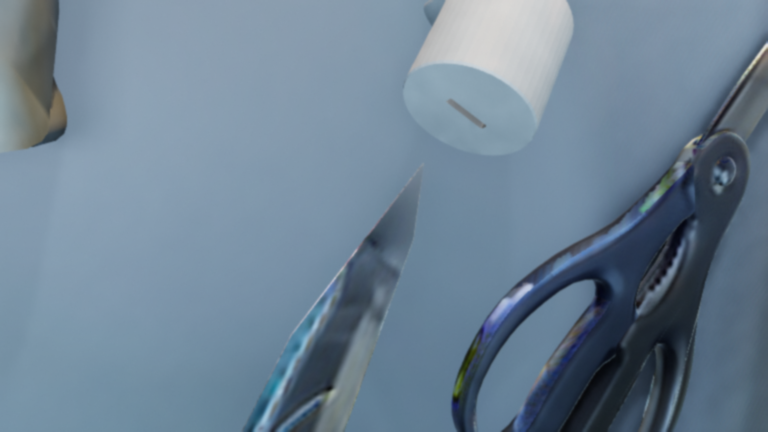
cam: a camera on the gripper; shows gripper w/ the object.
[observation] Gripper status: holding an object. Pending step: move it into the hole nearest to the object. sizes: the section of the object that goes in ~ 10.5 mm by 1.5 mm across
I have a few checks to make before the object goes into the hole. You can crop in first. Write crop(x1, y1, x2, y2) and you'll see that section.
crop(280, 50, 550, 320)
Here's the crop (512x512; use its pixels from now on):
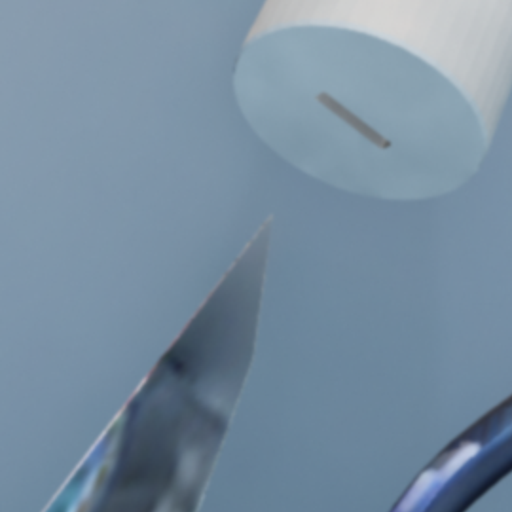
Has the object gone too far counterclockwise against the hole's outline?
Yes
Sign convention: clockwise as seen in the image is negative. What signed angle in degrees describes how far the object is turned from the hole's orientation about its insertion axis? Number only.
9
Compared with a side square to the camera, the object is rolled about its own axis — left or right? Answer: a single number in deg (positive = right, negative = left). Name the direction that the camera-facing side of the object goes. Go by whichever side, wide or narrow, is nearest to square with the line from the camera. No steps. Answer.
+12
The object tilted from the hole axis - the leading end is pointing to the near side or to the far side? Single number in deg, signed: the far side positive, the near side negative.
-4
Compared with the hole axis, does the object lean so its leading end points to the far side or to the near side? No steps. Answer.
Near side
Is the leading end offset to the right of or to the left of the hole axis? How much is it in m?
0.004 m left
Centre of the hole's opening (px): (353, 121)
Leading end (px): (271, 214)
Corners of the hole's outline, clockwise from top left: (313, 97), (323, 91), (392, 144), (381, 149)
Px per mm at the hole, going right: 8.2
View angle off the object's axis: 67°
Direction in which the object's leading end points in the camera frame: [0.40, -0.87, 0.28]
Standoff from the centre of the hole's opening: 0.016 m
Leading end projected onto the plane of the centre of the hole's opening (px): (320, 109)
